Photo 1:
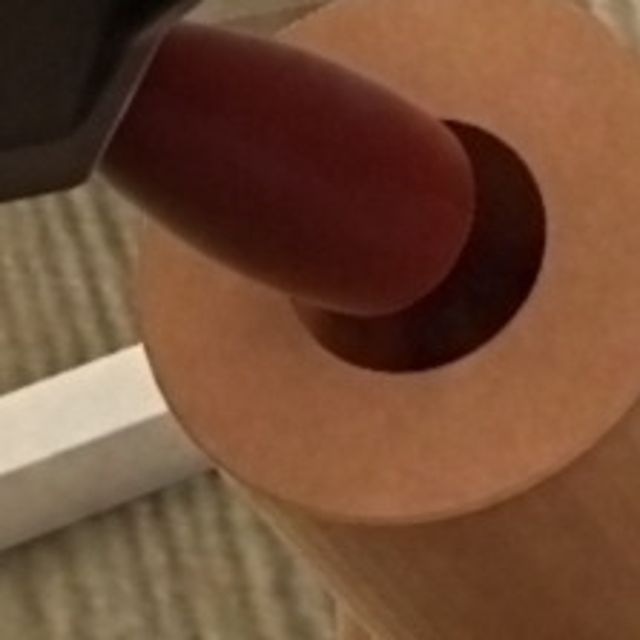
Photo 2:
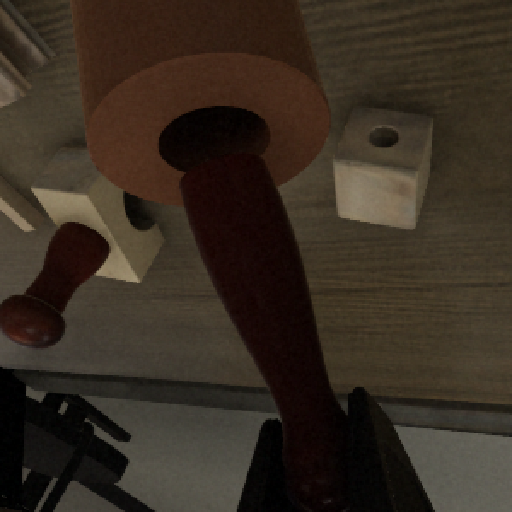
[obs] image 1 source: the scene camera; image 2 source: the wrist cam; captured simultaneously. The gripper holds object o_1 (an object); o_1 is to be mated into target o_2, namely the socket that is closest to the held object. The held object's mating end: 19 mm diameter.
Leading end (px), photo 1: [385, 213]
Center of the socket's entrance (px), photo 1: [414, 245]
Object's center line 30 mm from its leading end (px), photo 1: [188, 117]
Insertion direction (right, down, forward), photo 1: [0.29, 0.35, 0.89]
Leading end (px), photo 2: [221, 171]
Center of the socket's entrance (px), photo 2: [215, 142]
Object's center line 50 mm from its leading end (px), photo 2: [305, 408]
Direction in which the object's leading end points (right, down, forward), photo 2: [-0.35, -0.93, 0.13]
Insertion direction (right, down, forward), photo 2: [-0.25, -0.90, 0.37]
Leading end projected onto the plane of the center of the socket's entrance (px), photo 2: [215, 144]
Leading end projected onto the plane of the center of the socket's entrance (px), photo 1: [410, 244]
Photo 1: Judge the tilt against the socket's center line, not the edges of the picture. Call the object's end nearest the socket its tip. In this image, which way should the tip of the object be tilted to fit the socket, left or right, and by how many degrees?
Left, 14 degrees
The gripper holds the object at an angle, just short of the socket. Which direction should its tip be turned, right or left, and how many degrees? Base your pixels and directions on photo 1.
Left, 14 degrees
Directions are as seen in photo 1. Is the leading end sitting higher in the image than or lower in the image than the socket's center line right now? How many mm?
Higher, 0.1 mm
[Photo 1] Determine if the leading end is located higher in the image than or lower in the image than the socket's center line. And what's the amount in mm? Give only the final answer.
Higher, 0.1 mm
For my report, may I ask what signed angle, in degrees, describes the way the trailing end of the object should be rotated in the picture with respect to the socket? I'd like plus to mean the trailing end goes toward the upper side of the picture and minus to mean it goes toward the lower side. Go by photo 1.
+6°
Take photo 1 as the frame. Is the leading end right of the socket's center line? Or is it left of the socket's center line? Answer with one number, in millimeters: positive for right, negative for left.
-0.4
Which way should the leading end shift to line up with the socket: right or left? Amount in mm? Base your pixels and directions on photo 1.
Right, 0.4 mm
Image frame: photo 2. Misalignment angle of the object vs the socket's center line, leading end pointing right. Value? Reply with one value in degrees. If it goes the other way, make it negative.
-8
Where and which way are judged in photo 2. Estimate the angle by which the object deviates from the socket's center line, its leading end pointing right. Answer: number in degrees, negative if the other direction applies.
-8
